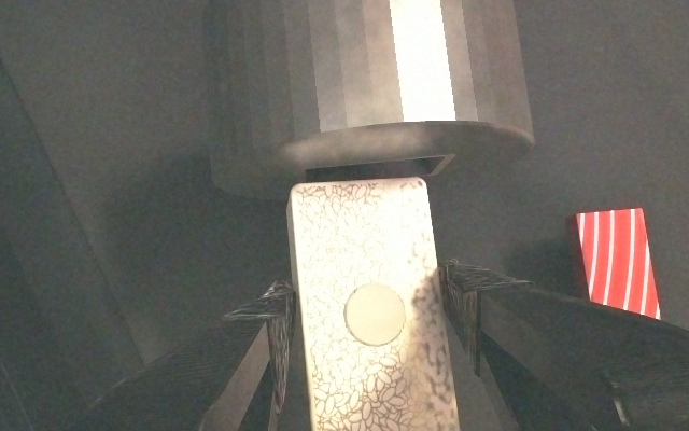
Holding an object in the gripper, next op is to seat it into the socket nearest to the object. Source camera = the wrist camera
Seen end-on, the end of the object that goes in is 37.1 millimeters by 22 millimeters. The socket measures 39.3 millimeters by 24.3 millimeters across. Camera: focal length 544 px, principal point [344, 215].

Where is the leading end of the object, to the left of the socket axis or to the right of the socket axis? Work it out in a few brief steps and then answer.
Leading end at [352, 190], socket at [371, 172]
Gap along the axis ≈ 5.7 mm
Pushed straight in, it lands at [350, 170]
Its miss has a component of 21.0 px to the left
Scale that way ≈ 3.45 px/mm
Offset = 21.0 / 3.45 = 6.1 mm
Answer: Left

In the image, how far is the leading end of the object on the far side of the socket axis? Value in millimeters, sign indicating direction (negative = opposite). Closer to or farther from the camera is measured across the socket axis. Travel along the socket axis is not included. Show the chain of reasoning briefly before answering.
Leading end at [352, 190], socket at [371, 172]
Gap along the axis ≈ 5.7 mm
Pushed straight in, it lands at [350, 170]
Its miss has a component of 3.9 px nearer to the camera
Scale that way ≈ 0.71 px/mm
Offset = 3.9 / 0.71 = 5.5 mm
Answer: -5.5

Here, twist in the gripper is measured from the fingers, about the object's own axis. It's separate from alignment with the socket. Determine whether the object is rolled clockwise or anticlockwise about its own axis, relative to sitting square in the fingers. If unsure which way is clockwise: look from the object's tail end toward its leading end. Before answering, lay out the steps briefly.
Across its leading end, its midline runs from [288, 193] to [413, 186]
Square in the fingers, that would run from [288, 196] to [415, 183]
So it's rolled about 9° clockwise
Answer: Clockwise

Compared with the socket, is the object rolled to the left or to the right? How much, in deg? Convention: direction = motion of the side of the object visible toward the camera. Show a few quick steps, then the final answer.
Across its leading end, its midline runs from [288, 193] to [413, 186]
Matched to the socket, that would run from [288, 196] to [415, 184]
So it's rolled about 7° to the right
Answer: Right, 7 degrees

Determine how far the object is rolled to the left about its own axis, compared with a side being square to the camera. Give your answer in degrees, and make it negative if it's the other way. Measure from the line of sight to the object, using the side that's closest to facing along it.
-11

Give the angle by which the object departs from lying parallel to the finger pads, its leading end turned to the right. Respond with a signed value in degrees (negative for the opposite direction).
0

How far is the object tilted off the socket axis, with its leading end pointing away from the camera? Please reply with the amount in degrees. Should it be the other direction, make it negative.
+5

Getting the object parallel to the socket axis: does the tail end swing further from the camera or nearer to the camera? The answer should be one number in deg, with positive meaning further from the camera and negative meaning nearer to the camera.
+5
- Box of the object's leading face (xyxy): [286, 175, 425, 203]
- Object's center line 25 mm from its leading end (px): [362, 277]
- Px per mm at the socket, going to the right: 3.4
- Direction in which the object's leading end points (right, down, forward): [-0.10, -0.97, 0.22]
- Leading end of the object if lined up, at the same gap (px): [373, 191]
